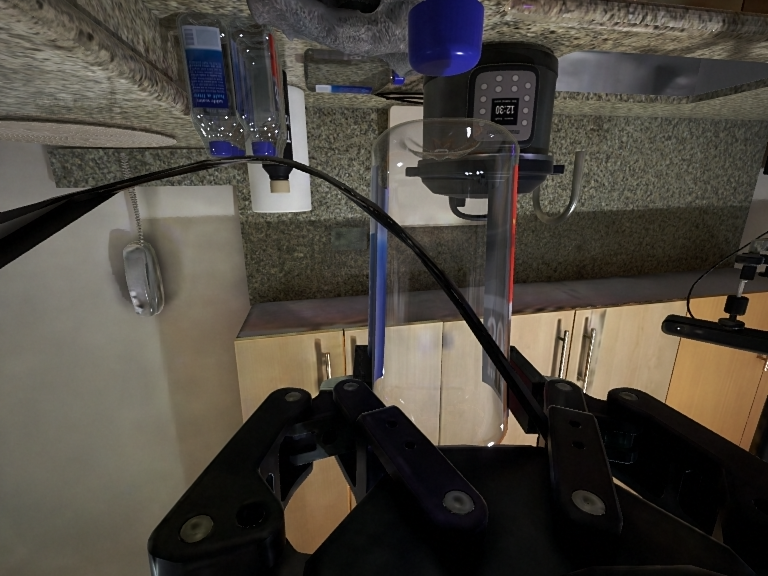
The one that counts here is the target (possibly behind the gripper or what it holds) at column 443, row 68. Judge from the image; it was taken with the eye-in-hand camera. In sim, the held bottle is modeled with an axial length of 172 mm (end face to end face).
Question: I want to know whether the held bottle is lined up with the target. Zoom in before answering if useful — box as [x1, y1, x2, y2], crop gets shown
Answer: [270, 30, 630, 390]
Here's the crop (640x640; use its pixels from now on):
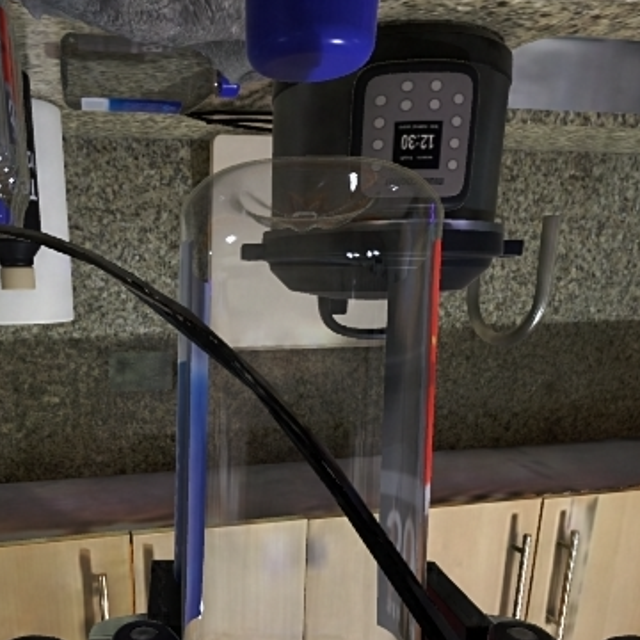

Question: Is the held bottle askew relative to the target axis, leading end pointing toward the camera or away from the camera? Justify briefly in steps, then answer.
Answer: If it were straight, the held bottle would be seen about 83° from end-on
It's seen about 70° from end-on
Its tail end leans 83 - 70 = 13° toward the camera, so its leading end points away from the camera
Answer: away

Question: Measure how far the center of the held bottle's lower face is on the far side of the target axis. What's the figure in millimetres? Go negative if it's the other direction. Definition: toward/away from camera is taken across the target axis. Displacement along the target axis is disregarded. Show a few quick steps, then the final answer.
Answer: Leading end at [305, 192], target at [309, 68]
Gap along the axis ≈ 28.1 mm
Pushed straight on, it lands at [309, 67]
Its miss has a component of 1.0 px toward the camera
Scale that way ≈ 1.31 px/mm
Offset = 1.0 / 1.31 = 0.8 mm
Answer: -0.8

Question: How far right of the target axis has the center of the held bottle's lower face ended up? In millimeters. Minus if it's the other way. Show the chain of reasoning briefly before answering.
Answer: Leading end at [305, 192], target at [309, 68]
Gap along the axis ≈ 28.1 mm
Pushed straight on, it lands at [309, 67]
Its miss has a component of 0.0 px right
Scale that way ≈ 4.18 px/mm
Offset = 0.0 / 4.18 = 0.0 mm
Answer: 0.0
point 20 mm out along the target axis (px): [306, 158]
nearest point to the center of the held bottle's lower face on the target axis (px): [305, 193]
